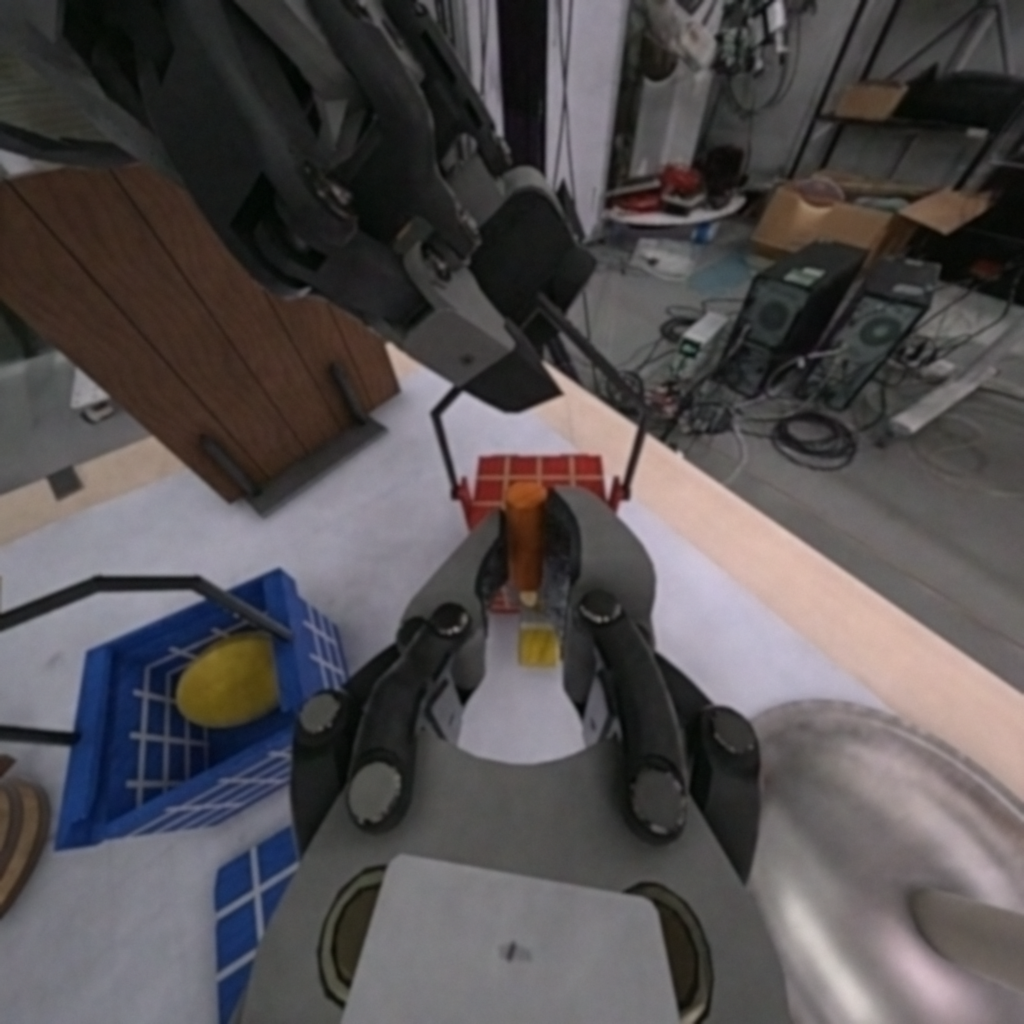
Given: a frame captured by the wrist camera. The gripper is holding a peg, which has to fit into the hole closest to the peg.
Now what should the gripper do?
Swing the peg's tail end 11 degrees towards the camera, pivoting on its bottom. Move the peg 4.4 mm right and 6.5 mm away from the camera. Then push it straight in.
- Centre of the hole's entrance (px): (538, 605)
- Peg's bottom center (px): (528, 601)
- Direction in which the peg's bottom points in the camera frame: [0.05, 0.74, 0.67]
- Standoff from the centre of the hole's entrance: 19.6 mm
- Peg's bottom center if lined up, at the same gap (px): (538, 587)
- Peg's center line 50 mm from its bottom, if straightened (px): (524, 538)
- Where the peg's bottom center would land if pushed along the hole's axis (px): (529, 618)
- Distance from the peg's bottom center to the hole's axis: 7.8 mm
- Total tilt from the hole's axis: 11 degrees
